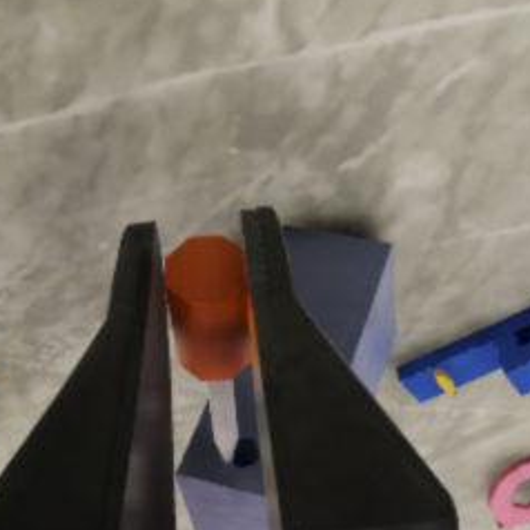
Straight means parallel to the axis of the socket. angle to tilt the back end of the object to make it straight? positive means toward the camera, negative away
-5°

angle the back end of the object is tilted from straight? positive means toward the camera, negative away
+5°

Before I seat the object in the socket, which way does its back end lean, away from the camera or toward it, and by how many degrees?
Toward the camera, by 5 degrees.

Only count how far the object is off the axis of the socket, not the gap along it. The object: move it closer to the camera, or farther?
Farther

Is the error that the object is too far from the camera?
No

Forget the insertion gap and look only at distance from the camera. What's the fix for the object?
Move it away from the camera.

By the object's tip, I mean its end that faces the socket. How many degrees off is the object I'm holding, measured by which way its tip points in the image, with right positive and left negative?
-4°

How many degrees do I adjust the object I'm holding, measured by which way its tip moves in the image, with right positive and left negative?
4°

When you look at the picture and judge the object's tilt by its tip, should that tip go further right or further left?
The tip should go further right.

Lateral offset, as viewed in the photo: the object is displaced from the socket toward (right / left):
Left
